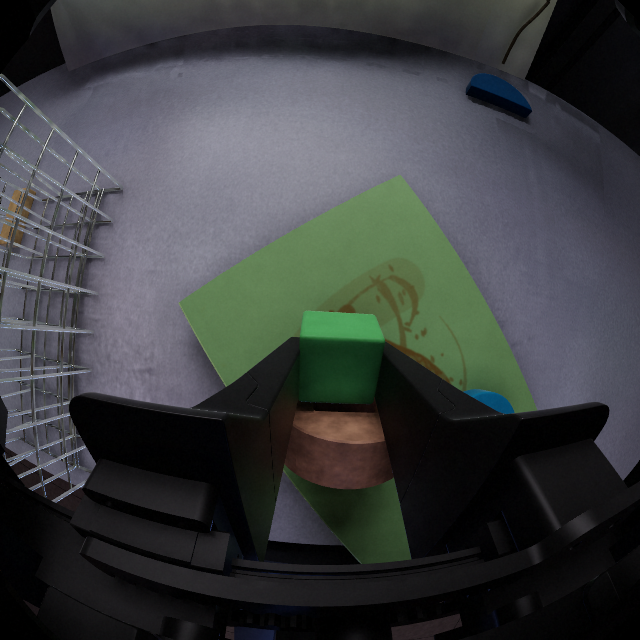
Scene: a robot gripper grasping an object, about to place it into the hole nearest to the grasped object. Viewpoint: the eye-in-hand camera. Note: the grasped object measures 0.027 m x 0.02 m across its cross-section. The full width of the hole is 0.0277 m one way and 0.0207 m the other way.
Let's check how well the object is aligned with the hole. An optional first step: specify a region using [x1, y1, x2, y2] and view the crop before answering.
[240, 280, 440, 480]
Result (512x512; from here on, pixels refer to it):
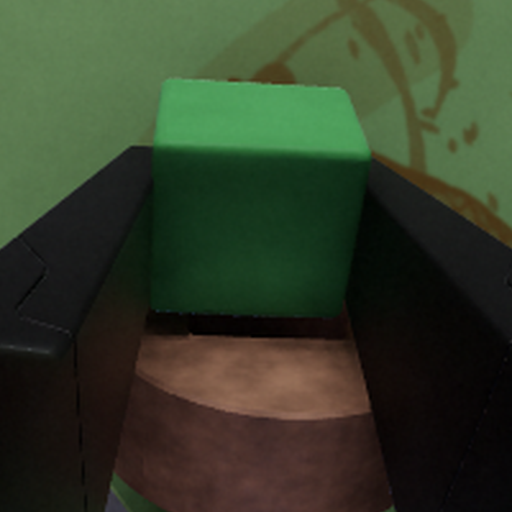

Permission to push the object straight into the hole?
Not yet. Swing the object's rear end 11° farther from the camera, pivoting on its leading end. Move the object 5.7 mm right and 3.5 mm farther from the camera. Then push it straight in.

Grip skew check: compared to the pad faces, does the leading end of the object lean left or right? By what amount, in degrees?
0°

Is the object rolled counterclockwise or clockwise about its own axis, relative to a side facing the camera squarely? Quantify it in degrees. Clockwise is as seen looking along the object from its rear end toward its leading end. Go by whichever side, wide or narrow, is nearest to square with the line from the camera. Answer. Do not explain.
Counterclockwise, 6°
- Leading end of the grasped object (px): x=243, y=275
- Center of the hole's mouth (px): x=277, y=304
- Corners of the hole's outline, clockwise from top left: x=189, y=270, x=352, y=276, x=378, y=339, x=187, y=334
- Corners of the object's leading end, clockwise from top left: x=155, y=232, x=324, y=240, x=342, y=321, x=147, y=314
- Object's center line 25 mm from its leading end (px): x=258, y=124
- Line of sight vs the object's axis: 53°
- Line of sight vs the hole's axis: 62°
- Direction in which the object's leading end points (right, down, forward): [-0.06, 0.91, 0.42]
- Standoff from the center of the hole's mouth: 6.2 mm
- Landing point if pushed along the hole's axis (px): x=239, y=311
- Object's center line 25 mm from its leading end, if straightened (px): x=256, y=111
